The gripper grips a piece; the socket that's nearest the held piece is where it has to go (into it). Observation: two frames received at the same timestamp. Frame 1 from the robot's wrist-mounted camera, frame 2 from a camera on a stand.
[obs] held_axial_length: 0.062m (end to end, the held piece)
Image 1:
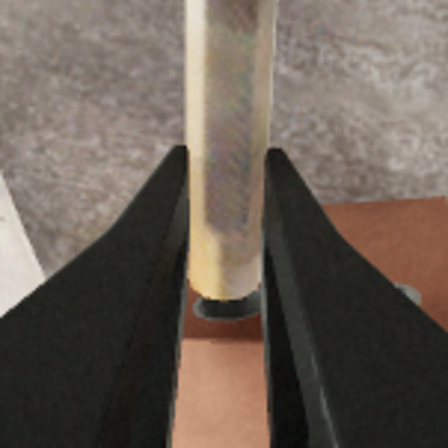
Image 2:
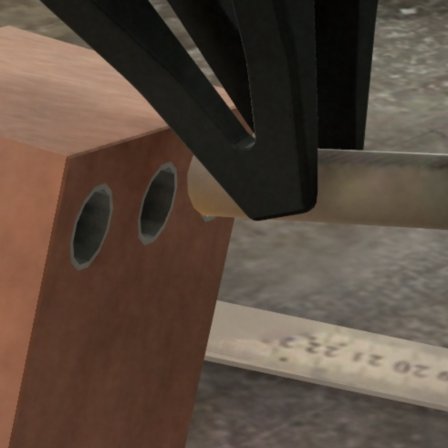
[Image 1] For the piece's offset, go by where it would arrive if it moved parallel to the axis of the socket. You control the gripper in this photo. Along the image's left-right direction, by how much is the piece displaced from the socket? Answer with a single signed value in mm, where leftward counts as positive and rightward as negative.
+1 mm
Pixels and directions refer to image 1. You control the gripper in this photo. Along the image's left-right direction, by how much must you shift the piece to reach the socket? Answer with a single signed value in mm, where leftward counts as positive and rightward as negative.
-1 mm
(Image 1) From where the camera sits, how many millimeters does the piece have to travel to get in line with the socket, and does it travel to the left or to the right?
1 mm, to the right
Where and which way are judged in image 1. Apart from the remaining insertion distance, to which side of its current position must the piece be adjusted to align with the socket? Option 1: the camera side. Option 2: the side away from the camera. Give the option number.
2
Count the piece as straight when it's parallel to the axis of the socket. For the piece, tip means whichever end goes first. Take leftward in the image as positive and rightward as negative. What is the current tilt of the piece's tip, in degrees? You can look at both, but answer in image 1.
6.7°
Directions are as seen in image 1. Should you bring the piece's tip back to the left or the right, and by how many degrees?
The right, 6.7°
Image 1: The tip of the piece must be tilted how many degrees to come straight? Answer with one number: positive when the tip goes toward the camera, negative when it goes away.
+18.4°
